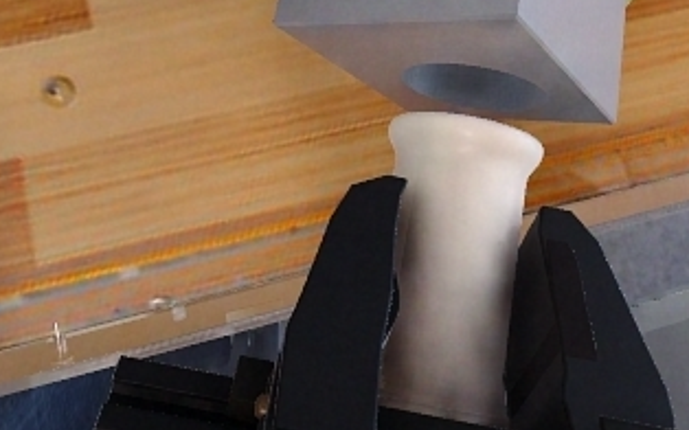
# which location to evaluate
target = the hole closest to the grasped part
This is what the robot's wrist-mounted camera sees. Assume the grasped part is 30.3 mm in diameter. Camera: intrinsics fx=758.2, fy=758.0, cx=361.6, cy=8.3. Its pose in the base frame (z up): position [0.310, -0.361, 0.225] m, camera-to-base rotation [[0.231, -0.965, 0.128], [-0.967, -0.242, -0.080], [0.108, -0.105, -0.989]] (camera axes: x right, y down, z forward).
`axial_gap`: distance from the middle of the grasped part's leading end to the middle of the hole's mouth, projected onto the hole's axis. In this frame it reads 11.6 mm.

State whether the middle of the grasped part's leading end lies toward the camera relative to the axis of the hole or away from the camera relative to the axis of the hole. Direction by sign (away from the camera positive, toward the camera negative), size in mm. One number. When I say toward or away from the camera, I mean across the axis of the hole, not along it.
-8
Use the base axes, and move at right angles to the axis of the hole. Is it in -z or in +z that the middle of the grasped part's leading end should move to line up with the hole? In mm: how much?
-z, 7 mm
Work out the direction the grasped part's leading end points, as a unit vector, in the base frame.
[0.97, 0.00, -0.24]
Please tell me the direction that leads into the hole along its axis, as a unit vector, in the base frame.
[0.97, 0.00, -0.24]
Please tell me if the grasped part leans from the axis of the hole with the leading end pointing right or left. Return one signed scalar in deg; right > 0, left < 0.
0
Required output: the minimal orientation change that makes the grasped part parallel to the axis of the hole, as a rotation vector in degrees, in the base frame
[0, 0, 0]
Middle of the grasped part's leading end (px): (465, 133)
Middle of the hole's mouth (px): (473, 88)
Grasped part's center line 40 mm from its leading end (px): (432, 350)
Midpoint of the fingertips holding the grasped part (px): (451, 235)
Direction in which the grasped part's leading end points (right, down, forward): [0.20, -0.91, 0.36]
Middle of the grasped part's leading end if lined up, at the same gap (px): (465, 142)
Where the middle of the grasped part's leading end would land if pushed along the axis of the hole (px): (474, 77)
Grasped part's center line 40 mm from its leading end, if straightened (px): (432, 350)
